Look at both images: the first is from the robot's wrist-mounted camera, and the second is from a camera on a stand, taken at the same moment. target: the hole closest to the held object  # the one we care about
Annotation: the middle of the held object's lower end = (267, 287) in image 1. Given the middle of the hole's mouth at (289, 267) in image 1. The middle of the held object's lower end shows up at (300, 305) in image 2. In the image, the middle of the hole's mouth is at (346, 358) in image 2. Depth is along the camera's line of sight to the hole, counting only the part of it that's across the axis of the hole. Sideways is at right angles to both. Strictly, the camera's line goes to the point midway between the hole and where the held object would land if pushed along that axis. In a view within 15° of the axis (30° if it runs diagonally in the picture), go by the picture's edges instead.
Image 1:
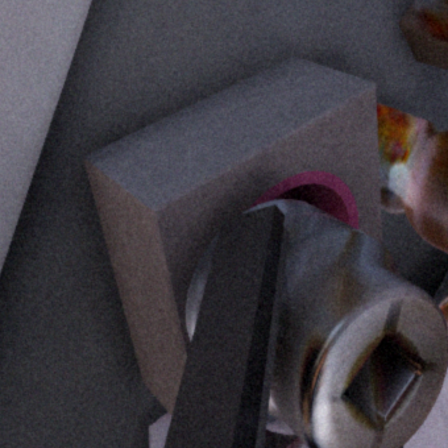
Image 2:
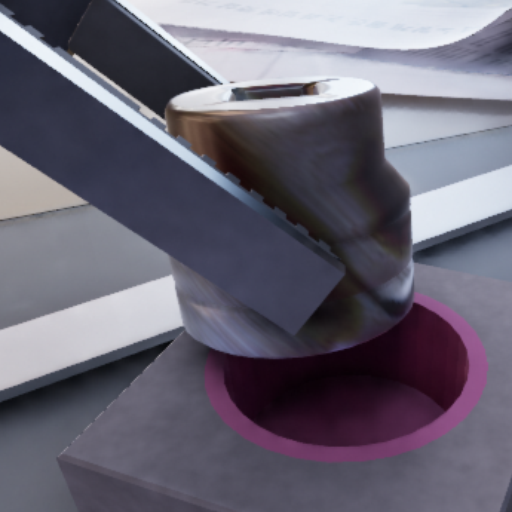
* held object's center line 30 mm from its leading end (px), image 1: (354, 357)
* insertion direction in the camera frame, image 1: [-0.61, -0.26, 0.75]
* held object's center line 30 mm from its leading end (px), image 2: (279, 142)
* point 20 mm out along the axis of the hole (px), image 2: (342, 264)
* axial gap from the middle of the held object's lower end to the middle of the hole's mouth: 5.5 mm
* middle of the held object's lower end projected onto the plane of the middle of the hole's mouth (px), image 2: (302, 329)
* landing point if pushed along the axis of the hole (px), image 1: (252, 276)
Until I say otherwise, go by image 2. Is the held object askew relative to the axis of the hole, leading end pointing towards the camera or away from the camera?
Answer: towards
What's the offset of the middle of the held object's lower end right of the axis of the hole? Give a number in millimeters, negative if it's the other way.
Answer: -7.9
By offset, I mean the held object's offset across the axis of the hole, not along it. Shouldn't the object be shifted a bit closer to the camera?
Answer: Yes
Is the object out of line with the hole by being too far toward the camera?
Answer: No
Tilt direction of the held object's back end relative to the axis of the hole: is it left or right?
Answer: left
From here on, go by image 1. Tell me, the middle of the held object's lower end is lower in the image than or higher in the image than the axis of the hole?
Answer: lower
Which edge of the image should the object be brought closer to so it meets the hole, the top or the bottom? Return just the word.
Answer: top
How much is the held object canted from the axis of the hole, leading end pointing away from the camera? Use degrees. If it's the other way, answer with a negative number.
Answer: 11
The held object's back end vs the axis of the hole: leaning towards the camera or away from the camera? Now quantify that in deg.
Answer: towards, 11 degrees
